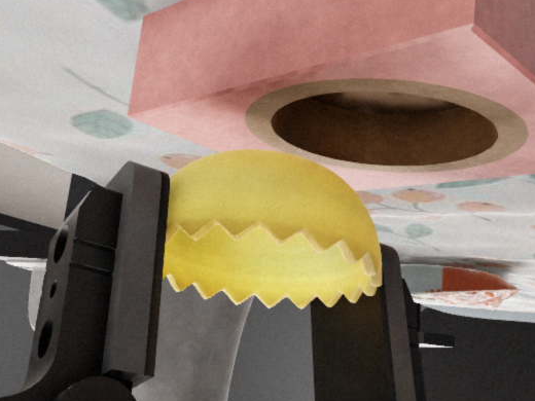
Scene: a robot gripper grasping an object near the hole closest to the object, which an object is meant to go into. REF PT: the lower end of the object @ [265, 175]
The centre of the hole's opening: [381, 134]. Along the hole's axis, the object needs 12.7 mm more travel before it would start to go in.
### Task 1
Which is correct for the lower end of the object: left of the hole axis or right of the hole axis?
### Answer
Left
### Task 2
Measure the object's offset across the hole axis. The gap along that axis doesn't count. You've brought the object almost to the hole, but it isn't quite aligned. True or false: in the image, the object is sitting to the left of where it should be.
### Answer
True
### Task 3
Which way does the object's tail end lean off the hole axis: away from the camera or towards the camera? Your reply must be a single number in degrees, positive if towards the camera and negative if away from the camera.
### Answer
+9
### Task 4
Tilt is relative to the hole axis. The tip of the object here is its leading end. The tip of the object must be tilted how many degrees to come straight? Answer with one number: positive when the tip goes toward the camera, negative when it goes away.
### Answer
+9°
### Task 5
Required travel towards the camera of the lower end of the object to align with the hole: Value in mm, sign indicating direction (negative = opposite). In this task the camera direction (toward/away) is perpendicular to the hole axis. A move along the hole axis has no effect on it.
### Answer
-5.5
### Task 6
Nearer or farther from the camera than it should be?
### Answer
nearer
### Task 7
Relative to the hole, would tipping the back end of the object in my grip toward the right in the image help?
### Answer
No
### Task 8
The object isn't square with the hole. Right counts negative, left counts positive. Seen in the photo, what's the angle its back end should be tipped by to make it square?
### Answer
2°
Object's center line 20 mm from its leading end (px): [255, 271]
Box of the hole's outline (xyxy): [271, 91, 497, 166]
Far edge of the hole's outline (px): [370, 164]
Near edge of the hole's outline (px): [395, 92]
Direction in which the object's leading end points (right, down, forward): [0.10, -0.93, 0.35]
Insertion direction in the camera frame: [0.12, -0.97, 0.19]
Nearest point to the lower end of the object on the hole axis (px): [375, 192]
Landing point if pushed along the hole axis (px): [272, 115]
